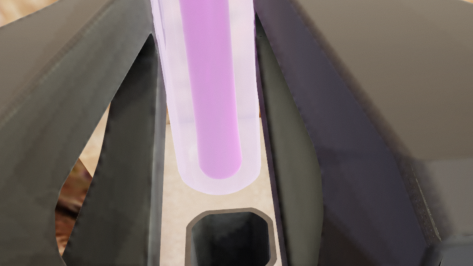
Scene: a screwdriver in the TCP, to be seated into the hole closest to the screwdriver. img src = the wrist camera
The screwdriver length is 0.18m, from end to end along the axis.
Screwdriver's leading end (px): [221, 173]
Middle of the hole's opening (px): [230, 242]
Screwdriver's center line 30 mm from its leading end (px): [208, 46]
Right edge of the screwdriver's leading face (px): [257, 169]
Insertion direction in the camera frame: [0.07, 0.77, 0.63]
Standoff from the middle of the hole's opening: 16.3 mm
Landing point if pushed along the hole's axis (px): [227, 225]
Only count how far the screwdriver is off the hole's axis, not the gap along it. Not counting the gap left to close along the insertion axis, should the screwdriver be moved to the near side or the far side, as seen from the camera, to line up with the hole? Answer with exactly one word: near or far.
near
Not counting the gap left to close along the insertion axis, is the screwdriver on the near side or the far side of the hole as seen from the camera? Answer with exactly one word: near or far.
far
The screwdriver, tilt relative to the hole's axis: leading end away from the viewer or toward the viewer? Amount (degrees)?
Toward, 1°
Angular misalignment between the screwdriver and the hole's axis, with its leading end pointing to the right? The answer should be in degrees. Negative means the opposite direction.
-1
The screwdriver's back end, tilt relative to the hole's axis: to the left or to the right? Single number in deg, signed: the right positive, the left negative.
+1
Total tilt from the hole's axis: 1°
